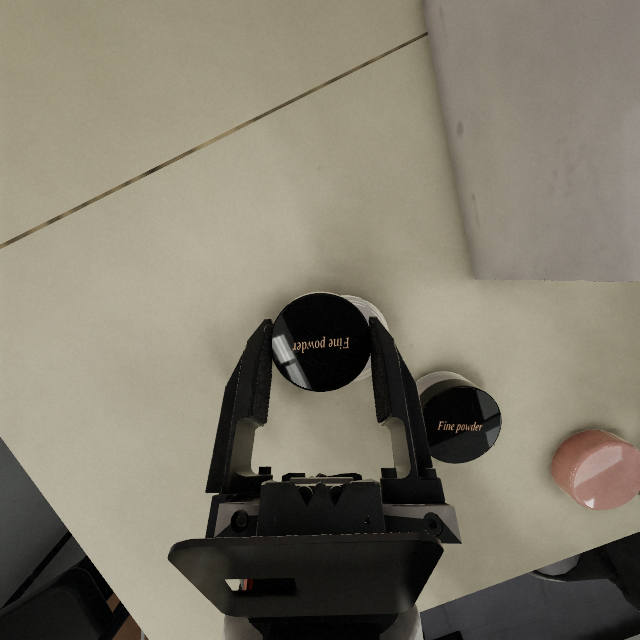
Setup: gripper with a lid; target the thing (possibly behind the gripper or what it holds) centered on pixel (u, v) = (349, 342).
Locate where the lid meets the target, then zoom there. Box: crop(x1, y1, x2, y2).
crop(210, 190, 430, 410)
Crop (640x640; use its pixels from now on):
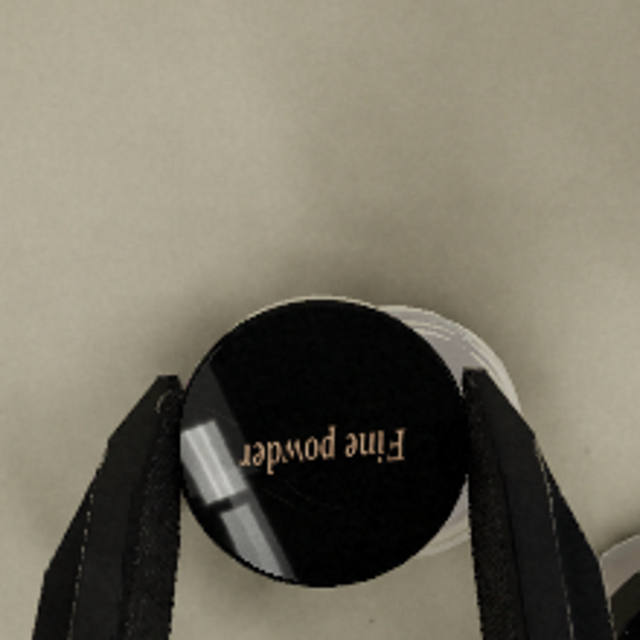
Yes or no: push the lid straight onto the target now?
No. Shift the lid 16.7 mm right and 3.8 mm down in the image. Then slide it straight on.
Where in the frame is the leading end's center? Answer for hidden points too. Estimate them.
(321, 433)
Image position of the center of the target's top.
(404, 444)
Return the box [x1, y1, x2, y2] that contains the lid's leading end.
[184, 296, 458, 562]
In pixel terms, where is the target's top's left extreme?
(283, 445)
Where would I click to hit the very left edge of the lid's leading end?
(184, 433)
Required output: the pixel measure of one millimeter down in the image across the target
4.9
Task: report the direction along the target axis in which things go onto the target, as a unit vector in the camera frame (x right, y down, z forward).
[-0.02, -0.17, 0.99]
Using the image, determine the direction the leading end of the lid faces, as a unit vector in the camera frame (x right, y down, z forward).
[-0.01, -0.16, 0.99]
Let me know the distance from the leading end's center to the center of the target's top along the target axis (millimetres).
5.8
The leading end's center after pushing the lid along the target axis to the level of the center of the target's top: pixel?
(320, 426)
